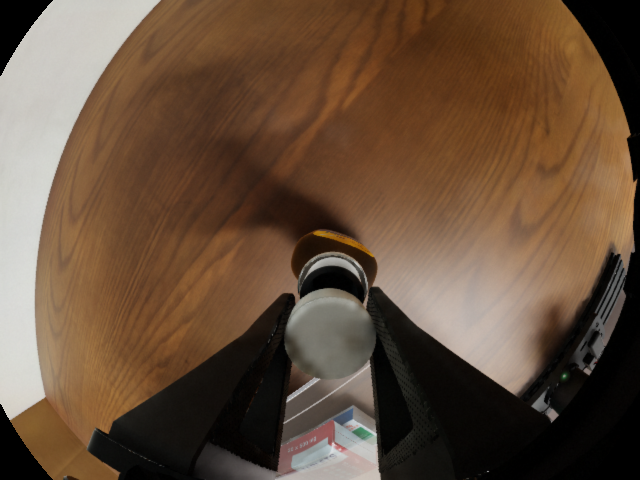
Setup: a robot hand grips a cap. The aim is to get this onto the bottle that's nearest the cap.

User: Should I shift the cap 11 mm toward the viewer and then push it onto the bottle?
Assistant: Not yet. Swing the cap's rear end 3.3° to the left and 8.2° away from the viewer, pivoting on its leading end. Then make that move, and push it straight on.
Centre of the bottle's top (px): [331, 297]
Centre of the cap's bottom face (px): [329, 328]
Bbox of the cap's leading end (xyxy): [288, 288, 369, 364]
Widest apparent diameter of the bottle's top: 66 px
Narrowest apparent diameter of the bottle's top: 61 px
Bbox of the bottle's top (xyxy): [299, 265, 364, 326]
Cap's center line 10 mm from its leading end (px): [330, 337]
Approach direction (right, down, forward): [0.07, -0.10, 0.99]
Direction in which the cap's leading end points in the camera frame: [0.01, 0.04, 1.00]
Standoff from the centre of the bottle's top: 5 mm
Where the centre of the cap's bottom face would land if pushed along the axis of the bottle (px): [329, 322]
